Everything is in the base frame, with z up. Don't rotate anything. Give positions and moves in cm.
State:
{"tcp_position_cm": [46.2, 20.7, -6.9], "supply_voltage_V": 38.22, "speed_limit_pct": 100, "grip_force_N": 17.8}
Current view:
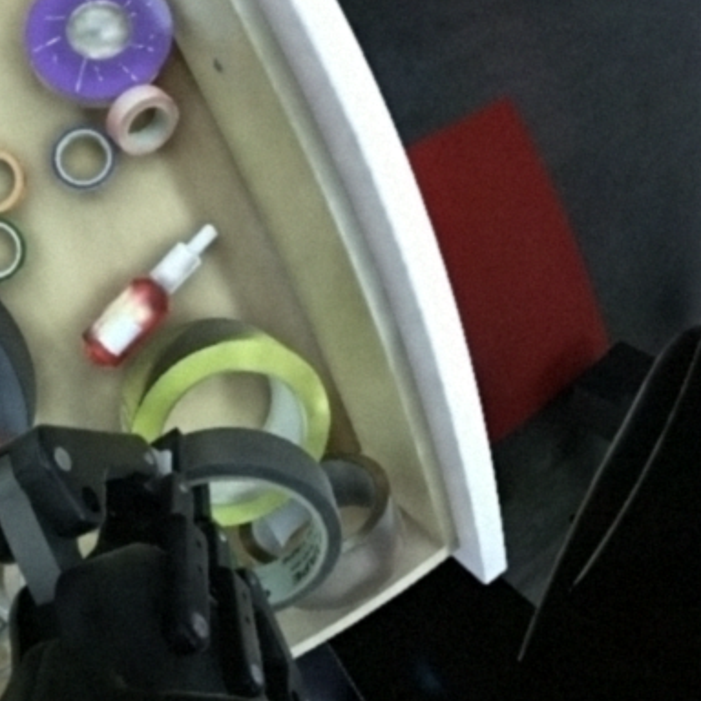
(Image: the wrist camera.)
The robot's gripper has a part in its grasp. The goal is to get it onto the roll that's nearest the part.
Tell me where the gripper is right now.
[46.2, 20.7, -6.9]
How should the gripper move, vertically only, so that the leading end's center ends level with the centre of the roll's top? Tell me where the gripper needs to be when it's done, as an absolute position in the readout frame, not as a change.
[46.2, 20.7, -11.3]
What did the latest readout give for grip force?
17.8 N
